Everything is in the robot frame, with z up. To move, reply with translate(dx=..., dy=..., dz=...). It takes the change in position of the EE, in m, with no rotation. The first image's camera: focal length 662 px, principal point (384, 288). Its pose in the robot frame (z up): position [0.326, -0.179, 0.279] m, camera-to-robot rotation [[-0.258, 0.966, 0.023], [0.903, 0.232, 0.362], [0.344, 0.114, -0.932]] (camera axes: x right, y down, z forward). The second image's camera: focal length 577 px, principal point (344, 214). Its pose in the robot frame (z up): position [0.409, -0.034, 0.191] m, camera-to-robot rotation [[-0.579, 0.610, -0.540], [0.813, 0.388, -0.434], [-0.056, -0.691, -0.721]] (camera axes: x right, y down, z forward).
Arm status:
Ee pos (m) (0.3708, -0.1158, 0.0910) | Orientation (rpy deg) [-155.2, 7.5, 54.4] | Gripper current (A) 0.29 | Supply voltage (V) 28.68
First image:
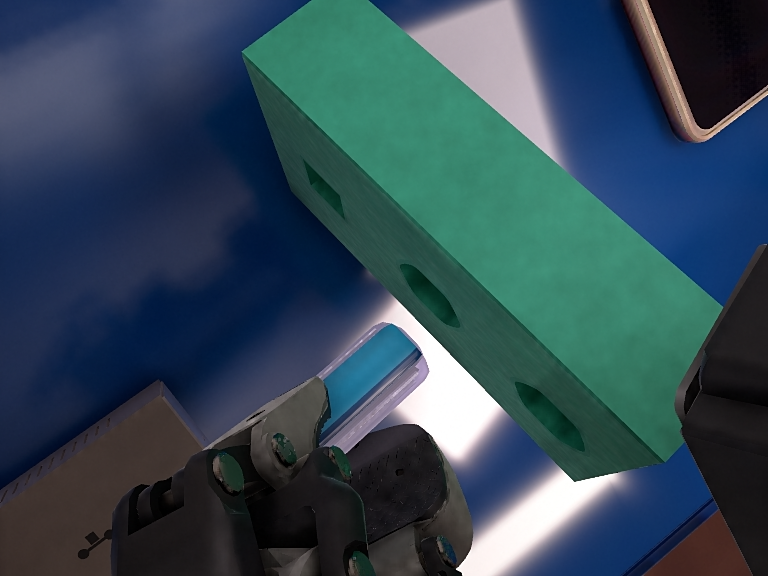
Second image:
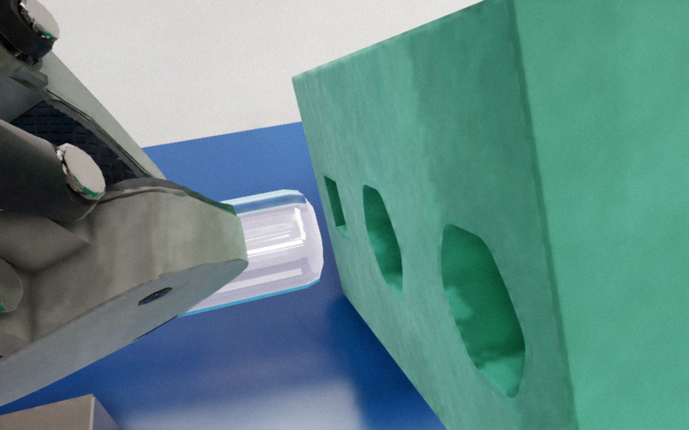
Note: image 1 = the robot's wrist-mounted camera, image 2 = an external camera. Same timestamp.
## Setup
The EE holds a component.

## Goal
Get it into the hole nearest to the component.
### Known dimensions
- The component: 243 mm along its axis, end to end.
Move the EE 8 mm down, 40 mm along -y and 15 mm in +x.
translate(dx=0.0150, dy=-0.0400, dz=-0.0080)

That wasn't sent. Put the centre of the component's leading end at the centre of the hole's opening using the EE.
translate(dx=-0.0153, dy=0.0077, dz=-0.0117)
